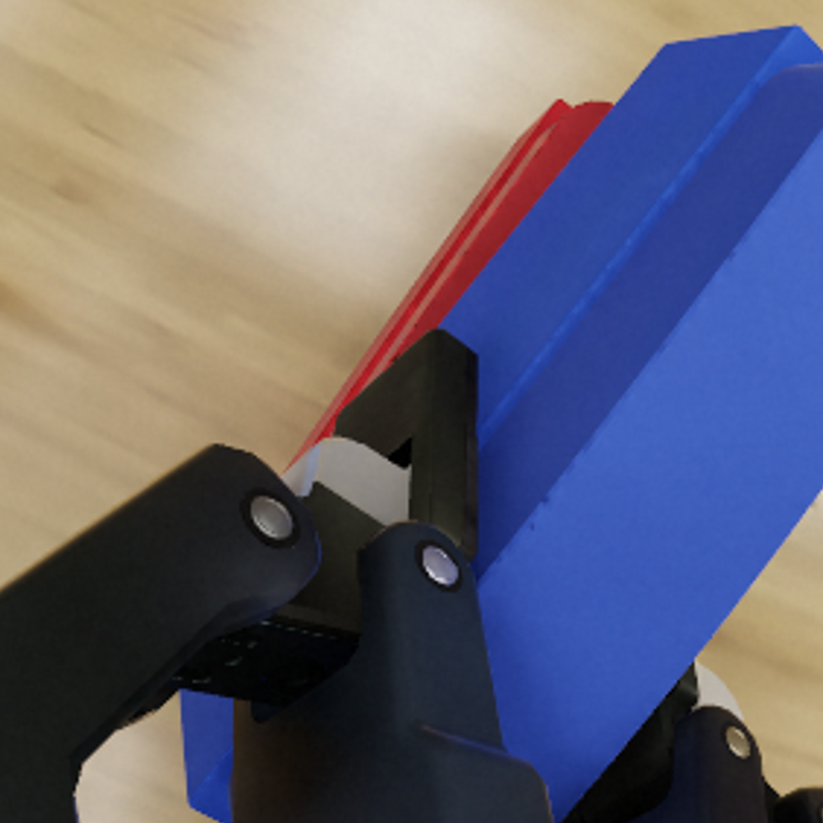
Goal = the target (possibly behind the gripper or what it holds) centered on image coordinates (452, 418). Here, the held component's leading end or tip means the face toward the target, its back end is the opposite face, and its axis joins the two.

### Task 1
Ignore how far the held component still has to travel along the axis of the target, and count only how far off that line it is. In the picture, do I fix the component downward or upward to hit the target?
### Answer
Fix it downward in the picture.
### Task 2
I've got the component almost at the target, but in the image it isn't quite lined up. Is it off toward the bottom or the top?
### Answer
top
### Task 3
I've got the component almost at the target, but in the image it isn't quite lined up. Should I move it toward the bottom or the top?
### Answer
bottom
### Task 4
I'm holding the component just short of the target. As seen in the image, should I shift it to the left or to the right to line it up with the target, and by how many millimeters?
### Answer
To the left, 4.4 mm
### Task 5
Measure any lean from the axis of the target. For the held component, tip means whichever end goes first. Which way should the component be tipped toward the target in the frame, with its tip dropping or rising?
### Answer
dropping
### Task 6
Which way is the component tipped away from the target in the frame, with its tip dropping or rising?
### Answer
rising
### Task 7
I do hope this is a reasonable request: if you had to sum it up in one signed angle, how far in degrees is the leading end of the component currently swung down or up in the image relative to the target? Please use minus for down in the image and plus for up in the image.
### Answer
+11°
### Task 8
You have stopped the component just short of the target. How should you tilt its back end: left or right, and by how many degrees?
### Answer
Left, 7°
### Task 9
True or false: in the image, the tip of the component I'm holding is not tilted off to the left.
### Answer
False
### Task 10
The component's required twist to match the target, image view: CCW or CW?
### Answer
CCW
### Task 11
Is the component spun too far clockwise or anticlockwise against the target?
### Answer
clockwise
